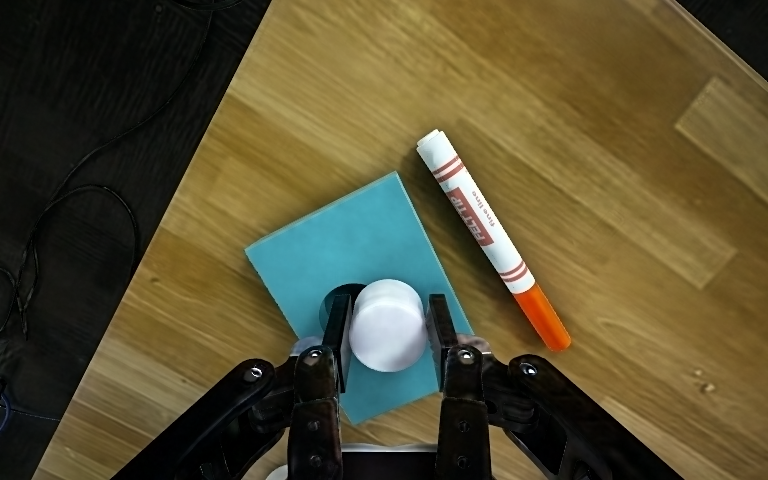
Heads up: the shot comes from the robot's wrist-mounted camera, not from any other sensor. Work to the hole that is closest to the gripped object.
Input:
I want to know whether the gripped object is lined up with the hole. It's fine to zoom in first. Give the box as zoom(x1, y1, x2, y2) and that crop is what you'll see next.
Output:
zoom(290, 180, 550, 440)
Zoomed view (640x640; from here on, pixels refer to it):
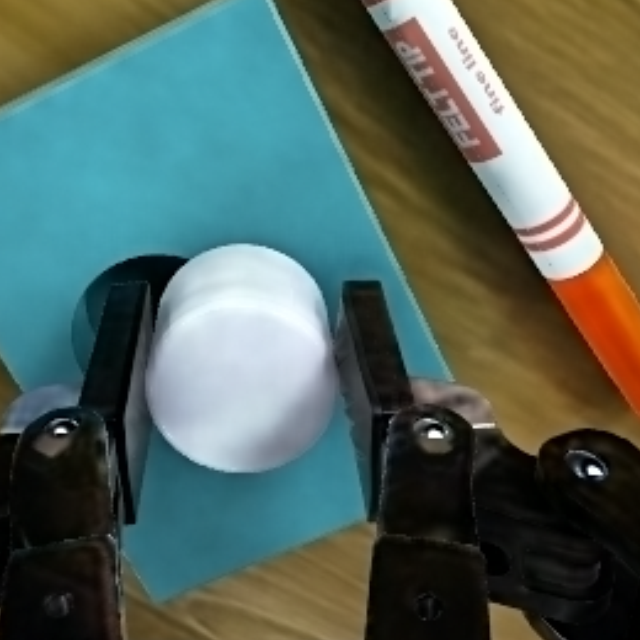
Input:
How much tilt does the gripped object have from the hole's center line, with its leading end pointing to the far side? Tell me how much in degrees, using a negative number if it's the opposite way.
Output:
+0.3
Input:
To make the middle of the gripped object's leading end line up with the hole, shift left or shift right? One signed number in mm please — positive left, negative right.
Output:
+16.3
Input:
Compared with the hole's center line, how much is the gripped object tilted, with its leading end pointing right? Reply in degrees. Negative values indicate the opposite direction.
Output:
+0.4
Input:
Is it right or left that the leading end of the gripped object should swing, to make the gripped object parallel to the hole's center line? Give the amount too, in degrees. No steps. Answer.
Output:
Left, 0.4°
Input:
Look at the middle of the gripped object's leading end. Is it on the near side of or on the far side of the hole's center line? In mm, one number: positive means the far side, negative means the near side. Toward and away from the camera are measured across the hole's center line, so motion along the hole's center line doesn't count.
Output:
-5.5
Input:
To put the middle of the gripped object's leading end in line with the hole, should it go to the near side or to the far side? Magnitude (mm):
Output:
Far side, 5.5 mm
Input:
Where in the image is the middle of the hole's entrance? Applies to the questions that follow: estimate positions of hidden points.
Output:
(160, 337)
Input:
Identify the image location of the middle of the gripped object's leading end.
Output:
(242, 323)
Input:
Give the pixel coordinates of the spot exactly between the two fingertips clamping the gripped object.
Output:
(241, 322)
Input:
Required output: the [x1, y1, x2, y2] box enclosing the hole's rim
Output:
[71, 254, 249, 416]
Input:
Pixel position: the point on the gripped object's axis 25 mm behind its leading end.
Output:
(241, 389)
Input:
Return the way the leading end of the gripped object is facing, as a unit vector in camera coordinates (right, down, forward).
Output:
[0.02, -0.25, 0.97]
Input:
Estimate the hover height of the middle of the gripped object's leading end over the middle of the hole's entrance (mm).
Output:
1.1 mm
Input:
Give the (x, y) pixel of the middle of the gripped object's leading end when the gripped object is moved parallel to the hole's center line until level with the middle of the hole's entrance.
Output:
(242, 321)
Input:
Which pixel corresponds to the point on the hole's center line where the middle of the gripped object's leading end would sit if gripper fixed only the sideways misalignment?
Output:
(159, 340)
